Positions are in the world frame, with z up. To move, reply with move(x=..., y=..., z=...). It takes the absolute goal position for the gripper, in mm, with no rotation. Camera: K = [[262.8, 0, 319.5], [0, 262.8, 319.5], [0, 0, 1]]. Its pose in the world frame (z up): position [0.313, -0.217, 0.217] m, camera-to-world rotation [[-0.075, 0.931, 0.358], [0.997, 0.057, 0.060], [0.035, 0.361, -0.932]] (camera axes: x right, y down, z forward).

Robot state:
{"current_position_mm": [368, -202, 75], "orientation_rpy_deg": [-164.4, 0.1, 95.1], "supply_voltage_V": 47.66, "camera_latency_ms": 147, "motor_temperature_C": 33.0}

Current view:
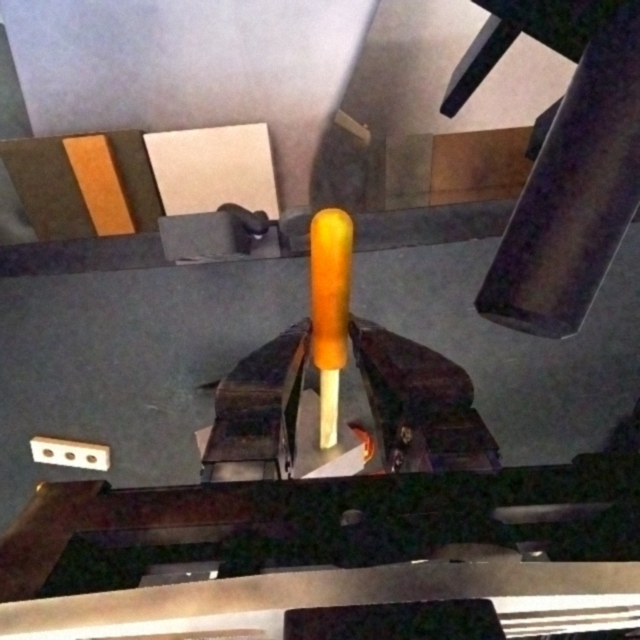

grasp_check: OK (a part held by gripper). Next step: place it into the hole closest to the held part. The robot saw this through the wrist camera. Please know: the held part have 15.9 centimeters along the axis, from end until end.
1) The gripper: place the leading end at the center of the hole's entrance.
move(x=370, y=-207, z=72)
